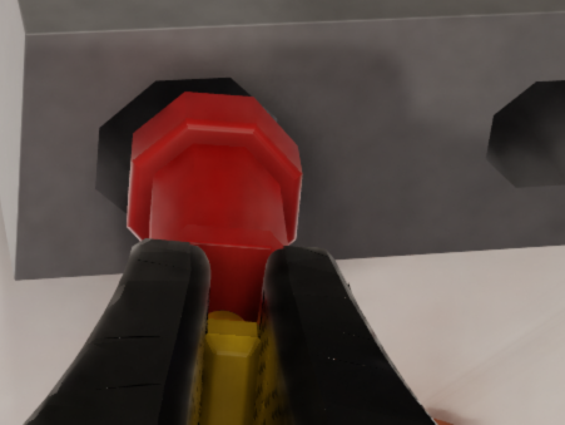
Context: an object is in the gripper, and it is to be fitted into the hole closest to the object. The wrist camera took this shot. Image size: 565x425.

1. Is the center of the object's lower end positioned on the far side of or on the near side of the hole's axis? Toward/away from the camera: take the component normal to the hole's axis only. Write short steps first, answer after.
Leading end at x=212, y=168, hole at x=186, y=153
Gap along the axis ≈ 6.0 mm
Pushed straight in, it lands at x=201, y=136
Its miss has a component of 11.1 px to the near side
Scale that way ≈ 6.65 px/mm
Offset = 11.1 / 6.65 = 1.7 mm
So: near side
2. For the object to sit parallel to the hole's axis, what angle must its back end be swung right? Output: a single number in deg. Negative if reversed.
+6
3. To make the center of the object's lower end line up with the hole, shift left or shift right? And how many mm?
left, 2.4 mm
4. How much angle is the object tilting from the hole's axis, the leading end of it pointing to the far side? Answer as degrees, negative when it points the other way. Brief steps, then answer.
If it were straight, the object would be seen about 40° from end-on
It's seen about 23° from end-on
Its back end leans 40 - 23 = 17° to the near side, so its leading end points to the far side
So: +17
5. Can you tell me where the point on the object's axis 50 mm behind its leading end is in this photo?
x=224, y=389
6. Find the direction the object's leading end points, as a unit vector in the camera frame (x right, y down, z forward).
[0.03, -0.22, 0.97]
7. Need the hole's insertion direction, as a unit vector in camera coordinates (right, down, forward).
[-0.16, -0.46, 0.87]
